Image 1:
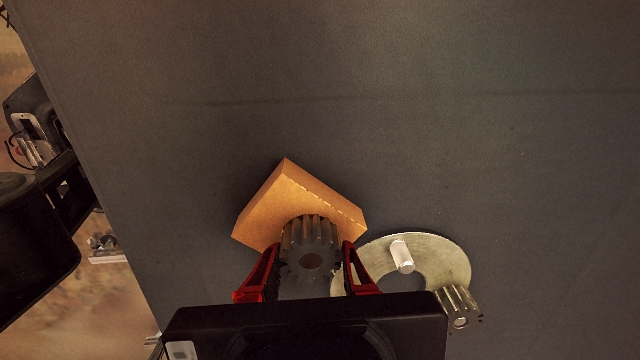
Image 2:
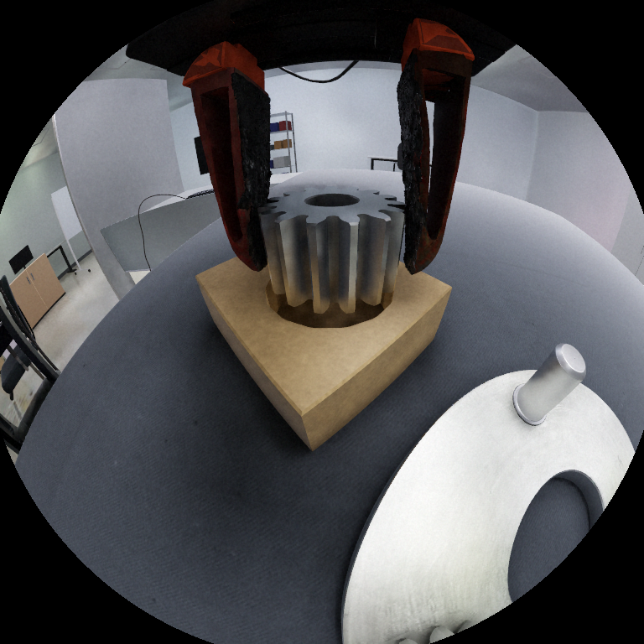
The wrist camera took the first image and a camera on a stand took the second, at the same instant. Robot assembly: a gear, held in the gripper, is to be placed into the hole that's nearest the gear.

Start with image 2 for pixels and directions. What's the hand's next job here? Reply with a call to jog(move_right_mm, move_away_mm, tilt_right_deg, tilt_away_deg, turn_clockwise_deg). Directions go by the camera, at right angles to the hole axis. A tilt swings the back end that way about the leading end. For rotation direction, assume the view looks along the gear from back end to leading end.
jog(-1.4, -2.9, 0, 1, 0)
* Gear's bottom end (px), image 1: [310, 236]
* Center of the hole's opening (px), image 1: [309, 237]
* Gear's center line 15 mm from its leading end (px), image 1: [310, 250]
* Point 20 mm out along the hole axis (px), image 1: [309, 256]
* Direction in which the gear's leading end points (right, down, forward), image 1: [-0.05, -0.49, 0.87]
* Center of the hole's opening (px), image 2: [329, 283]
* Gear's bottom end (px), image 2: [333, 273]
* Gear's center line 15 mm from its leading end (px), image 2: [332, 231]
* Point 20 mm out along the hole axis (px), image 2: [327, 225]
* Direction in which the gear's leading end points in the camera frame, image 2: [0.04, 0.72, 0.70]
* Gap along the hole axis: 2.1 mm
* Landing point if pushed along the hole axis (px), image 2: [333, 278]
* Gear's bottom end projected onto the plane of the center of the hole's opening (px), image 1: [310, 234]
